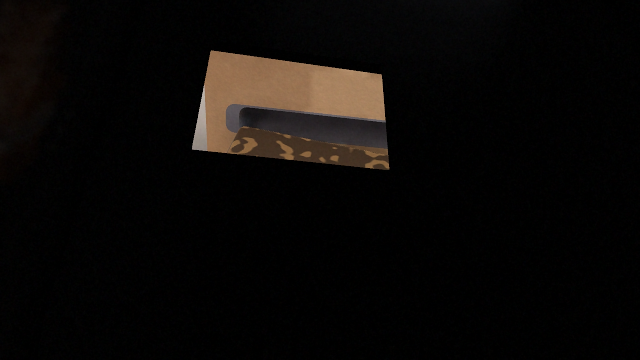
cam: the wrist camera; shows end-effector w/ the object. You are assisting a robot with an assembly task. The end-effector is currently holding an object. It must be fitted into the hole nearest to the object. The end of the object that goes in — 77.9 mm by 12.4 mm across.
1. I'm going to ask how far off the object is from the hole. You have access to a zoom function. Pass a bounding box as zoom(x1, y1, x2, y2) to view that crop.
zoom(180, 10, 470, 300)
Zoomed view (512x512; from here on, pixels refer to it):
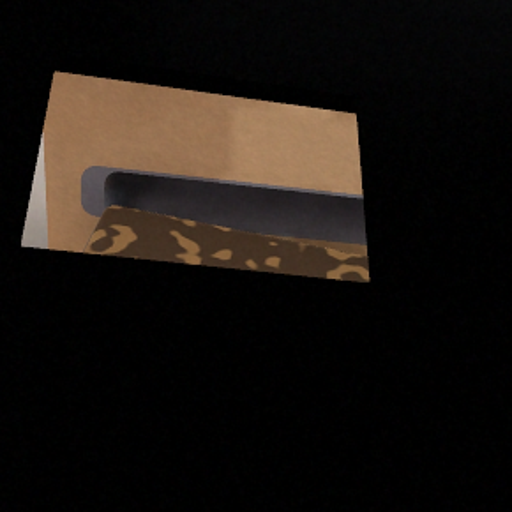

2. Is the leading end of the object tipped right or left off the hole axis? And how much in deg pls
Right, 9.4°
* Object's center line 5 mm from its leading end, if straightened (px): x=254, y=258
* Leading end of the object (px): x=254, y=246
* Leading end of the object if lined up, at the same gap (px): x=254, y=240
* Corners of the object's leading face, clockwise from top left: x=109, y=199, x=406, y=260, x=394, y=292, x=108, y=233
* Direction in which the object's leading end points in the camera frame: [0.15, -0.65, 0.75]
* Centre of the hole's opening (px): x=253, y=208
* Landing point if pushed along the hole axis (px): x=252, y=214

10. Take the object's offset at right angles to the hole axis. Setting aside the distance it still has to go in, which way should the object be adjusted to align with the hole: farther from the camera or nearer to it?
Nearer
